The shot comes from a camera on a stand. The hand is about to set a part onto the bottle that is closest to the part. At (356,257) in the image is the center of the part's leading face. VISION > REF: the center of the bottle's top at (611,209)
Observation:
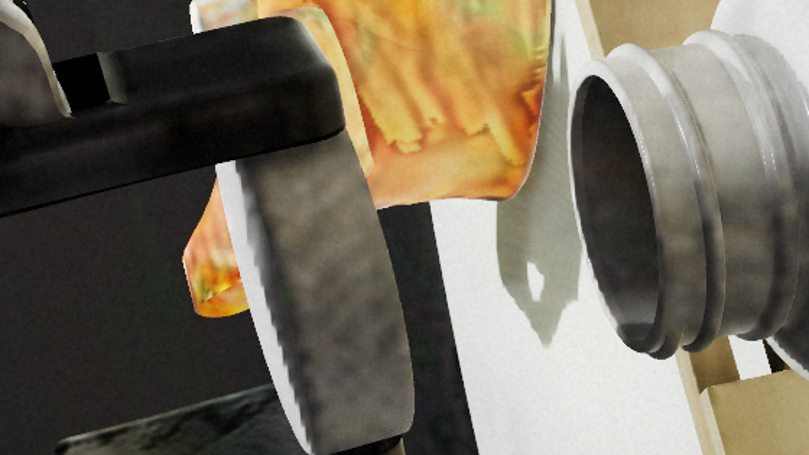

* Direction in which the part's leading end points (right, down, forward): [0.93, -0.27, 0.26]
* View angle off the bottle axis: 74.0°
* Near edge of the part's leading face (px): (388,250)
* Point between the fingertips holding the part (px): (365,257)
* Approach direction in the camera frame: [0.95, -0.20, 0.23]
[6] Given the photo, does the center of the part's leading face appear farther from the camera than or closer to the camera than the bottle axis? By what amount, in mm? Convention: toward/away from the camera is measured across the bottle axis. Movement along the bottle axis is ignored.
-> 4.2 mm closer
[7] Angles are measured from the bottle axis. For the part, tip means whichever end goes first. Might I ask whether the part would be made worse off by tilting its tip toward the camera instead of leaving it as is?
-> No
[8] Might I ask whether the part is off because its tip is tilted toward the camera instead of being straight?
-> No
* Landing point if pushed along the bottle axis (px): (621,207)
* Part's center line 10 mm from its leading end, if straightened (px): (267,274)
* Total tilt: 4.3°
